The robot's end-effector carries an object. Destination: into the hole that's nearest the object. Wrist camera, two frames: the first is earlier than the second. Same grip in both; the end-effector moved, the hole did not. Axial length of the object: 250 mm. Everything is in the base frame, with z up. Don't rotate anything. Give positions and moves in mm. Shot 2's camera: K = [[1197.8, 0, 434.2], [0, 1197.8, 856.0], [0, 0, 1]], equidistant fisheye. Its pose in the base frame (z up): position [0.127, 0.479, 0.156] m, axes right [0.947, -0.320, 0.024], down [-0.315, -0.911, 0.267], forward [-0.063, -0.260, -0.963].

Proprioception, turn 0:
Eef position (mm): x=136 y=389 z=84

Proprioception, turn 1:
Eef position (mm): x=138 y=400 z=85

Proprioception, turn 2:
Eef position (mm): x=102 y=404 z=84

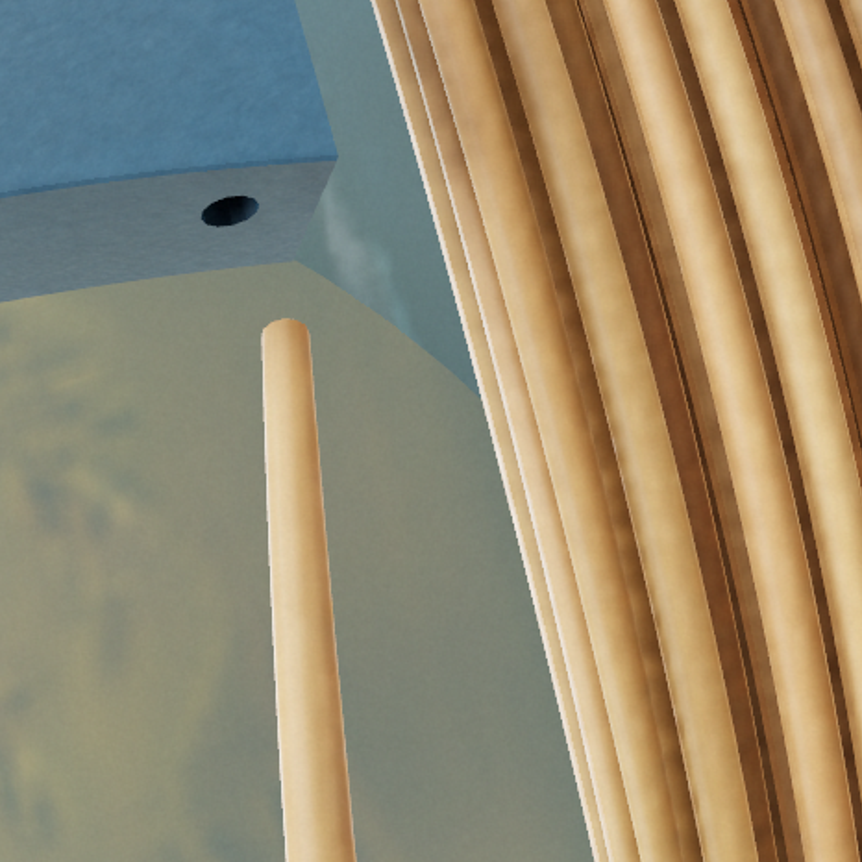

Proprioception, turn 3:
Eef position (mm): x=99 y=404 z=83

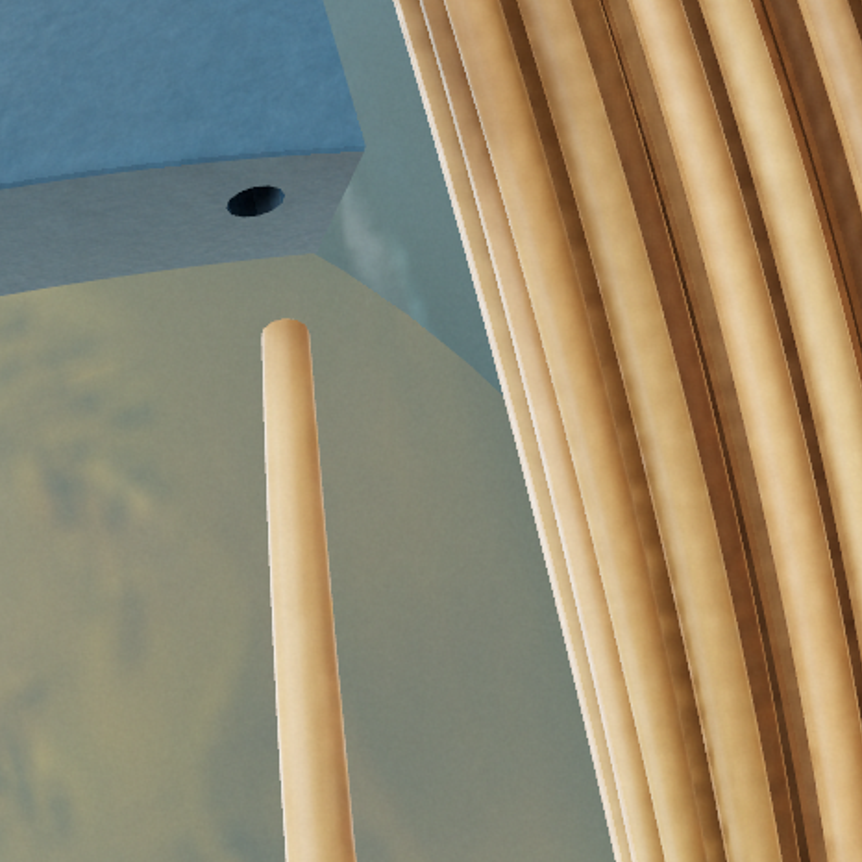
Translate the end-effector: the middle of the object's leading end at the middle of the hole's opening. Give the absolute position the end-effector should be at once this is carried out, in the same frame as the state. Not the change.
x=101 y=419 z=84
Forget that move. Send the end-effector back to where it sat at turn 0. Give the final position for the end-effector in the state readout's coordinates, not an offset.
x=136 y=389 z=84
